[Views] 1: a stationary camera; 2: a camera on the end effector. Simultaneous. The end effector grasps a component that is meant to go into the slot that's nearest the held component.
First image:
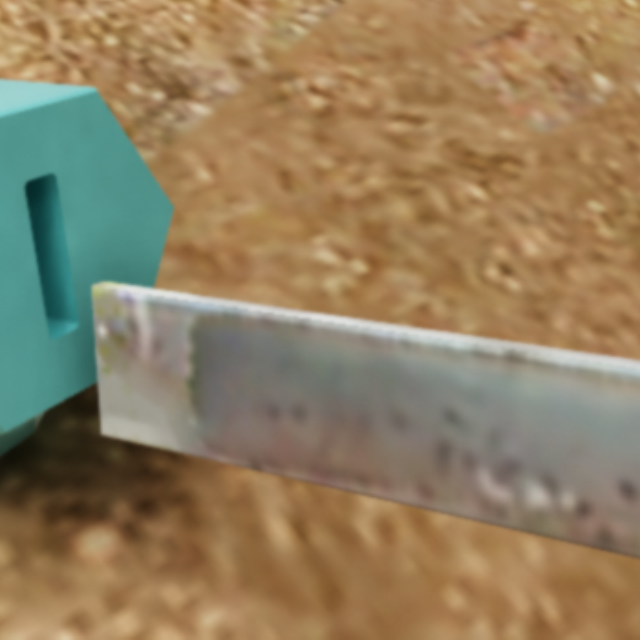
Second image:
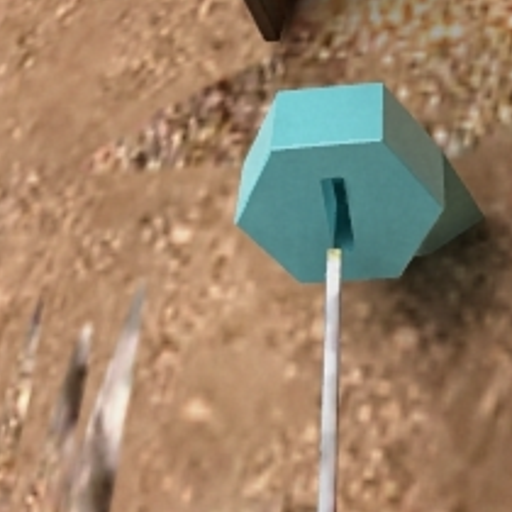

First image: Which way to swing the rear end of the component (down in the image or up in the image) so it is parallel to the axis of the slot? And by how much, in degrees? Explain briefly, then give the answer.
Leading end at (103, 358)
50 mm back along its center line: (469, 427)
If it were straight, that would be at (465, 443)
The difference has a component of 16.6 px up in the image
At about 10.1 px/mm, that's 16.6 / 10.1 = 1.6 mm
Its rear end leans asin(1.6 / 50) = 2° that way, so its leading end points down in the image
So: down, 2°

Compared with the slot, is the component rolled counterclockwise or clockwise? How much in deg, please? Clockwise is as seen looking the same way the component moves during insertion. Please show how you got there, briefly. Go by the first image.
Across its leading end, its midline runs from (98, 283) to (108, 432)
Matched to the slot, that would run from (91, 286) to (115, 428)
So it's rolled about 7° clockwise
So: clockwise, 7°

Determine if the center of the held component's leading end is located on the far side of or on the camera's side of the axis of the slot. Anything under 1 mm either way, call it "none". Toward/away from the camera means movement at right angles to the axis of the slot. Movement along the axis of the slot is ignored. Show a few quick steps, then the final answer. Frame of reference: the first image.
The first image: leading end at (103, 358), slot at (52, 257)
The second image: leading end at (334, 282), slot at (338, 216)
Let g be the gap along the axis, d the offset away from the first image's camera, and s the offset downward in the first image
s ≈ 10.7 mm
In the first image it looks 8.2 mm out along the axis: 0.68 g + 0.73 d - 0.04 s = 8.2
In the second image it looks -0.1 mm across the axis (right is positive): 0.94 d - 0.35 s = -0.1
Solving: g = 8.5 mm, d = 3.9 mm
So: far side

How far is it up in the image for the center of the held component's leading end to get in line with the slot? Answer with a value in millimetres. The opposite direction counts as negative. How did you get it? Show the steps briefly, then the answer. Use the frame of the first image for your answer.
Leading end at (103, 358), slot at (52, 257)
Gap along the axis ≈ 8.5 mm
Pushed straight in, it lands at (53, 346)
Its miss has a component of 87.5 px down in the image
Scale that way ≈ 8.2 px/mm
Offset = 87.5 / 8.2 = 10.7 mm
So: +10.7

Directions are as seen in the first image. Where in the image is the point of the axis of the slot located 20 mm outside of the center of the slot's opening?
(176, 280)

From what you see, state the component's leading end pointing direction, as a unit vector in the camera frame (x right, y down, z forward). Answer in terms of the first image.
[-0.89, -0.08, 0.45]

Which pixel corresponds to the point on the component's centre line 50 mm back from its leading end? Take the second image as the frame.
(329, 464)

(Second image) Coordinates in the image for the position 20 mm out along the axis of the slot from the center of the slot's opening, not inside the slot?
(335, 280)

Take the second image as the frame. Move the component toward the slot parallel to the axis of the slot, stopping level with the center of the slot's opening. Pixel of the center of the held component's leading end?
(336, 256)
